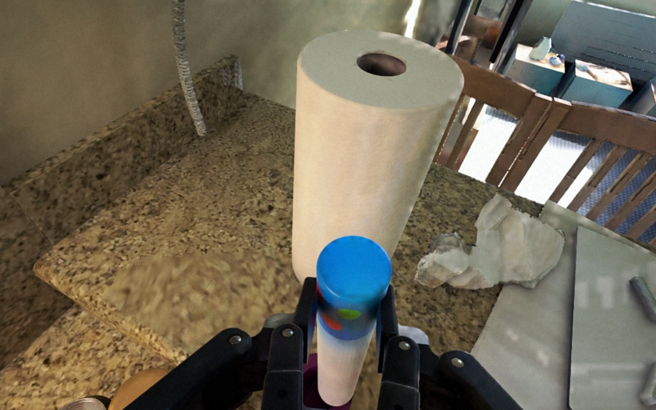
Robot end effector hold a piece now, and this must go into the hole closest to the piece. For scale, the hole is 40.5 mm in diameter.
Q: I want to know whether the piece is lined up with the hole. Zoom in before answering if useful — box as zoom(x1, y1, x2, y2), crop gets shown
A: zoom(270, 270, 410, 410)
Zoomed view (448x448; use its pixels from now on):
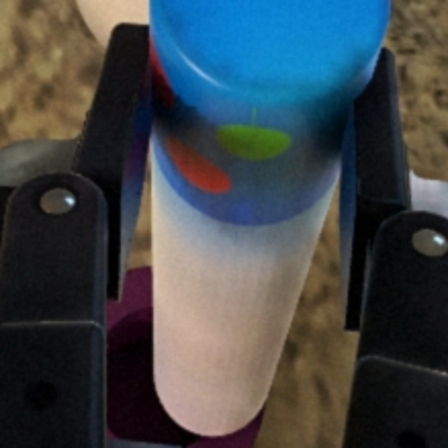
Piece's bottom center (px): [212, 370]
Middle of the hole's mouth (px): [159, 376]
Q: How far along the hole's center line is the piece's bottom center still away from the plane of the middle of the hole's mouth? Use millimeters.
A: Can't tell exactly when looking along the axis: roughly 0 to 29 mm. A look from the side would settle it.
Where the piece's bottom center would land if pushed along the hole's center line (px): [209, 378]
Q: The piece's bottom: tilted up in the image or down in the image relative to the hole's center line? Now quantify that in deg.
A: Up, 2°
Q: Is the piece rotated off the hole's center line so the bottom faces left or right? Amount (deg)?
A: Right, 6°
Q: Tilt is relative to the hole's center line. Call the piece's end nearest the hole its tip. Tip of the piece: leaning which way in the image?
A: Right
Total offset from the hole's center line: 15 mm
